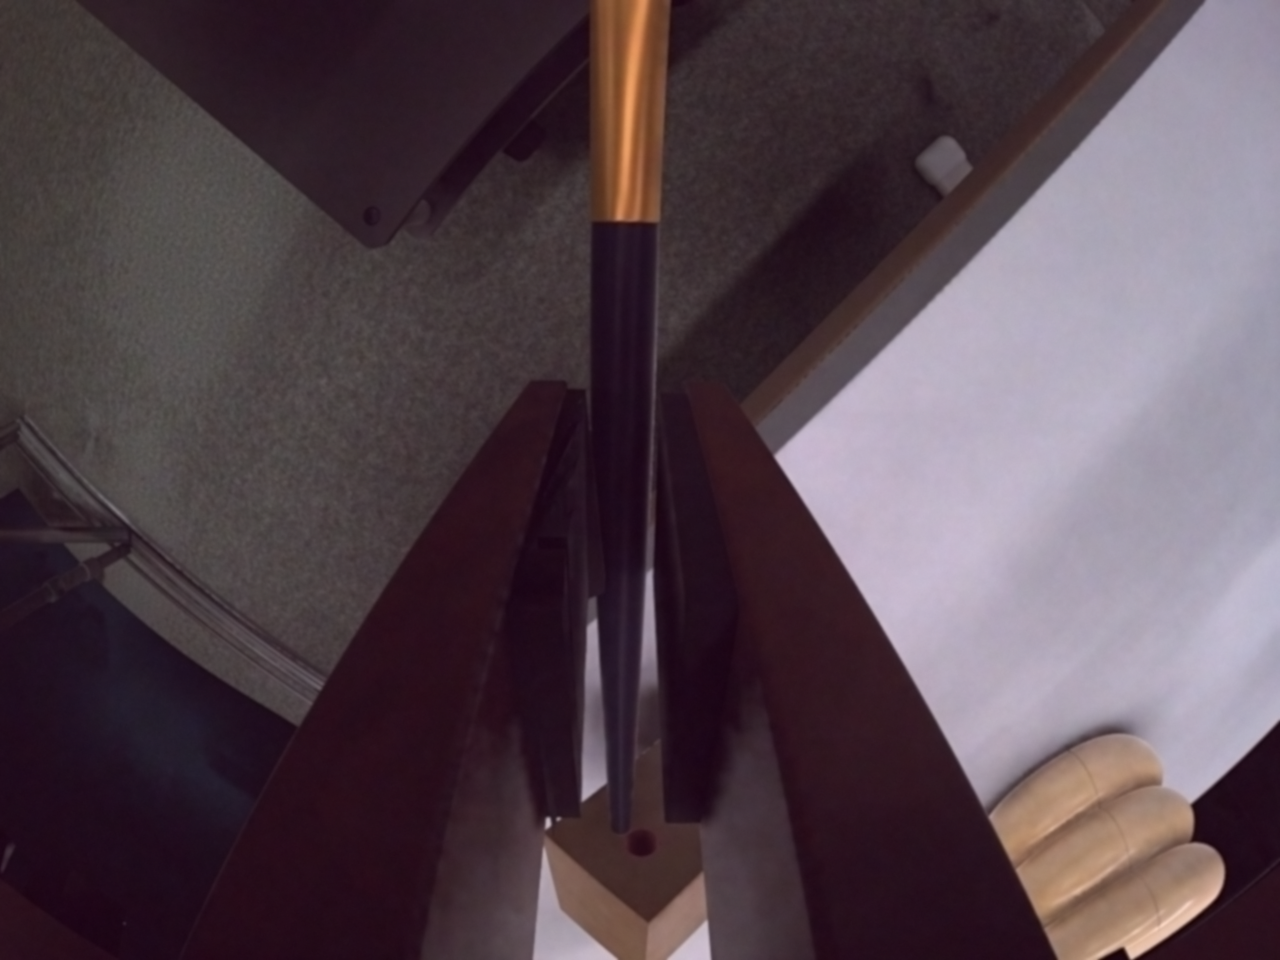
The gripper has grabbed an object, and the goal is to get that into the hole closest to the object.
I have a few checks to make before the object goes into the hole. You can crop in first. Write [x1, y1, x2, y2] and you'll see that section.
[520, 740, 700, 920]
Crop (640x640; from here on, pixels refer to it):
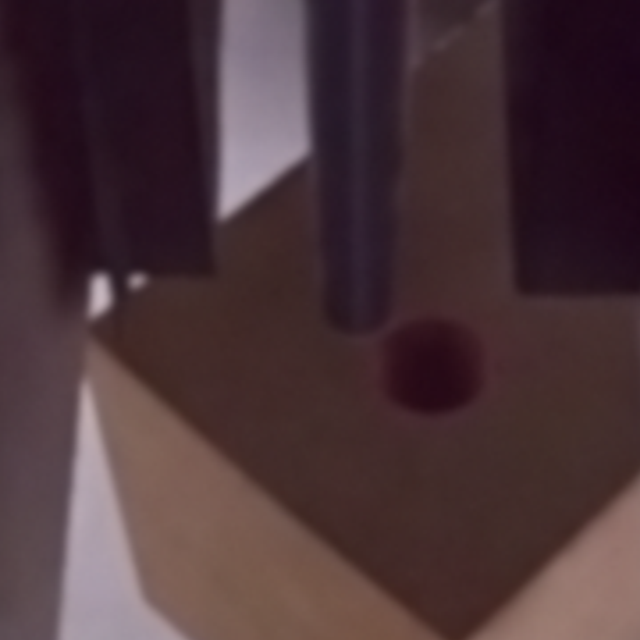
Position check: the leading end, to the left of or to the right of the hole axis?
Left
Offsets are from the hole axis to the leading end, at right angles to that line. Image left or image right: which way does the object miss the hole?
Image left
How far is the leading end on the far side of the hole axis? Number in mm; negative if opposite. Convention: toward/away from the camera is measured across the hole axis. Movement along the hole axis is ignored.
-4
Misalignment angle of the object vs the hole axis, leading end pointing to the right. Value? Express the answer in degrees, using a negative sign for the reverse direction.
0
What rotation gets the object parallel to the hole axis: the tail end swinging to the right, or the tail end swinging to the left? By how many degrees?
0°
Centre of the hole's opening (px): [431, 365]
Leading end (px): [357, 320]
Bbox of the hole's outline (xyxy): [373, 317, 490, 415]
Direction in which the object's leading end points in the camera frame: [-0.02, 0.90, 0.44]
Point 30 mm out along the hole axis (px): [440, 106]
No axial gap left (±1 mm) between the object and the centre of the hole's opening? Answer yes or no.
No
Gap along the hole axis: 12 mm
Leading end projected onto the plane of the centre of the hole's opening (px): [360, 412]
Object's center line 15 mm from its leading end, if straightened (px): [354, 186]
